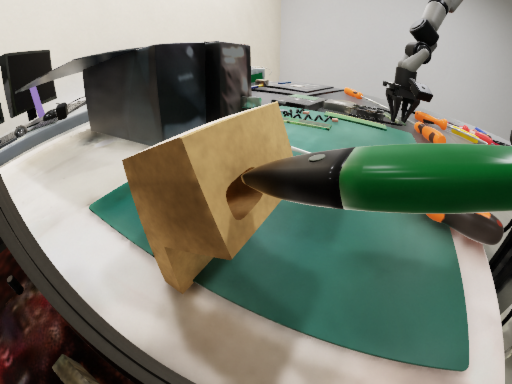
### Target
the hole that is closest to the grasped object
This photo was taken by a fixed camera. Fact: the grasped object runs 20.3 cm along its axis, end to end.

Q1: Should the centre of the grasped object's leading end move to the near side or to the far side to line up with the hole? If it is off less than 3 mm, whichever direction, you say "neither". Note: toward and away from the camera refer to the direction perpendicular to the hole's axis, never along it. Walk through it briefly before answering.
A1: Leading end at (243, 178), hole at (246, 192)
Gap along the axis ≈ 1.1 mm
Pushed straight in, it lands at (241, 178)
Its miss has a component of 4.1 px to the near side
Scale that way ≈ 1.7 px/mm
Offset = 4.1 / 1.7 = 2.4 mm
=> neither
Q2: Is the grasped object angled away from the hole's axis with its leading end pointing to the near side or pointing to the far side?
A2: far side
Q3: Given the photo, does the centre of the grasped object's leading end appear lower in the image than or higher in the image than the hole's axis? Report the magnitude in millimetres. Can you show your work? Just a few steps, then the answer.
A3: Leading end at (243, 178), hole at (246, 192)
Gap along the axis ≈ 1.1 mm
Pushed straight in, it lands at (241, 178)
Its miss has a component of 14.2 px toward the top of the picture
Scale that way ≈ 2.82 px/mm
Offset = 14.2 / 2.82 = 5.0 mm
=> higher, 5.0 mm
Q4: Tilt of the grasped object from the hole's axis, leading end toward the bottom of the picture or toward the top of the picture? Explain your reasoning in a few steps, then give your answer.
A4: Leading end at (243, 178)
50 mm back along its center line: (398, 175)
If it were straight, that would be at (398, 164)
The difference has a component of 11.5 px toward the bottom of the picture
At about 4.03 px/mm, that's 11.5 / 4.03 = 2.9 mm
Its rear end leans asin(2.9 / 50) = 3° that way, so its leading end points toward the top of the picture
=> up
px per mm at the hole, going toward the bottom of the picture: 2.8
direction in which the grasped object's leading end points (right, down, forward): [-0.76, -0.02, 0.65]
